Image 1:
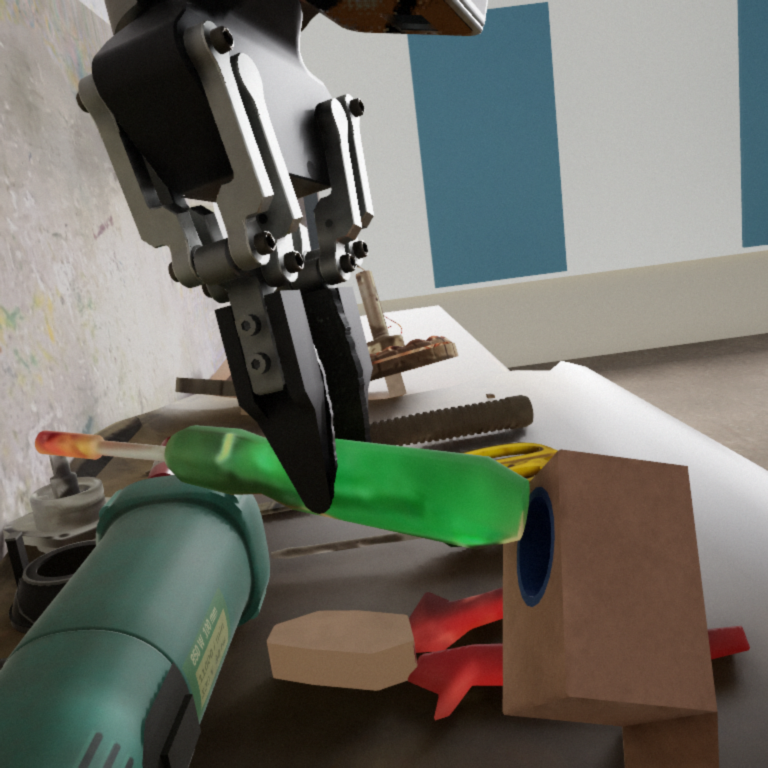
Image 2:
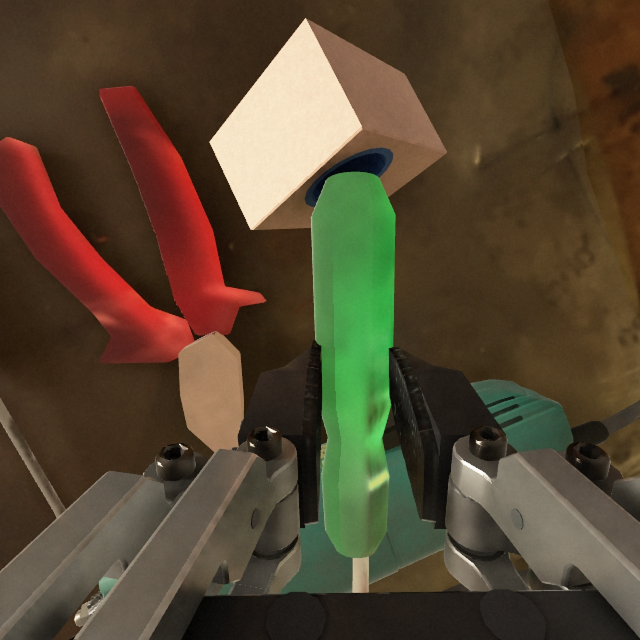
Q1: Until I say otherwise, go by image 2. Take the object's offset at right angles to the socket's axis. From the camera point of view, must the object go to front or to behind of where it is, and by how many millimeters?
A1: To behind, 9.2 mm

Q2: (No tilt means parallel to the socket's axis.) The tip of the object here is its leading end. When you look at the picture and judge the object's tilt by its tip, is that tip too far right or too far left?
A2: The tip is too far right.

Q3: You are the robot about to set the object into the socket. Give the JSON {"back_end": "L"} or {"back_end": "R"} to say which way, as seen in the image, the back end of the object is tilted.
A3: {"back_end": "L"}

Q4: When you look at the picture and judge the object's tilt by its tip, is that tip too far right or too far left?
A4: The tip is too far right.
